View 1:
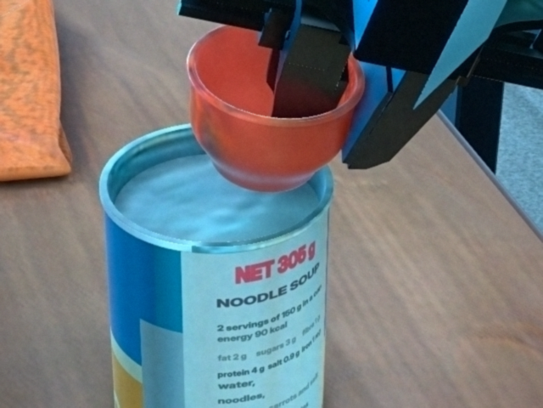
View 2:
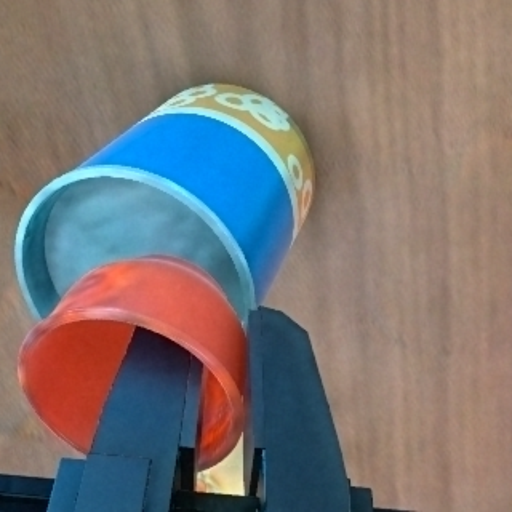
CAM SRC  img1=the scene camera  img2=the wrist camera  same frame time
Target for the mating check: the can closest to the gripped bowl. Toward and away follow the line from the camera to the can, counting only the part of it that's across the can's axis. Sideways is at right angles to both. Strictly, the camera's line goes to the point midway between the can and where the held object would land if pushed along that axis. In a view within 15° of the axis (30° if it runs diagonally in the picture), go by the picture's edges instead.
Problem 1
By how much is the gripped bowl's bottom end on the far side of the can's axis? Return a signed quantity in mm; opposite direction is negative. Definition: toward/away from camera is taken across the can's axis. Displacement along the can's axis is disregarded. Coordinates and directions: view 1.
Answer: 3
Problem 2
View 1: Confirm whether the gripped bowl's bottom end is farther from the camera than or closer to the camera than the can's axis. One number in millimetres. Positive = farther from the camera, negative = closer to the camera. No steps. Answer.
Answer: 3
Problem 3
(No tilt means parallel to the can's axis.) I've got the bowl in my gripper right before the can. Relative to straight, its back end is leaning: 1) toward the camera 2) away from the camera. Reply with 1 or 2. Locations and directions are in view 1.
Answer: 1
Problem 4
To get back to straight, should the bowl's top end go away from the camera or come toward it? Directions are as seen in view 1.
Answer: Away
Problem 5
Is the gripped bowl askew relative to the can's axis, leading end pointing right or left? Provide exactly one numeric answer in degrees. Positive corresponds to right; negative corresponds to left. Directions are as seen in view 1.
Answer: -6
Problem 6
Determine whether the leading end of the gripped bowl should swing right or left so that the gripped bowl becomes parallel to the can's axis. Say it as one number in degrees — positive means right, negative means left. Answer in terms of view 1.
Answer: 6
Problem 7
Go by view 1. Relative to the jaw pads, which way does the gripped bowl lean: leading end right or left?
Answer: Right
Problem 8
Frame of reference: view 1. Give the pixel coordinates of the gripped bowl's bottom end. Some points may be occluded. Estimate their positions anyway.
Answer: (262,163)
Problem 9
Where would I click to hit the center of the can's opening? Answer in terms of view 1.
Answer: (216,179)
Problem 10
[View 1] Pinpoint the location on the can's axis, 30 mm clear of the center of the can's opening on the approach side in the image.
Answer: (215,83)
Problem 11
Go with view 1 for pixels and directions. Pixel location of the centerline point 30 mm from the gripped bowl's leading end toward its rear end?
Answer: (275,74)
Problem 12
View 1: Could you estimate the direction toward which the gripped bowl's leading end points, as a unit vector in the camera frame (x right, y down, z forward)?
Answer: [-0.12, 0.77, 0.63]
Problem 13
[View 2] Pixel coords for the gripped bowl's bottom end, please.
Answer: (171,299)
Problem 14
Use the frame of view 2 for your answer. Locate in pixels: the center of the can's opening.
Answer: (127,290)
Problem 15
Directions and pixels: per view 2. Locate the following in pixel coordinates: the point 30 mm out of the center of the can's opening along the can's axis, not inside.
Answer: (66,362)
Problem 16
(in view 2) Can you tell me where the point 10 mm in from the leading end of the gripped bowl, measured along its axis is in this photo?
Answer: (158,328)
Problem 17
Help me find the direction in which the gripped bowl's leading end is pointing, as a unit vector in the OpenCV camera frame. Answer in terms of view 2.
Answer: [0.24, -0.55, 0.80]
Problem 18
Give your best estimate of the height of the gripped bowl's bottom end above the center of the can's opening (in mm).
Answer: 3 mm
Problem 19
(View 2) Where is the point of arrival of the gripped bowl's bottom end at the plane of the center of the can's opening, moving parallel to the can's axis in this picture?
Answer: (176,292)
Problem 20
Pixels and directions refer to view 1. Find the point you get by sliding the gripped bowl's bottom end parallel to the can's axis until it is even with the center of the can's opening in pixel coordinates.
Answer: (262,173)
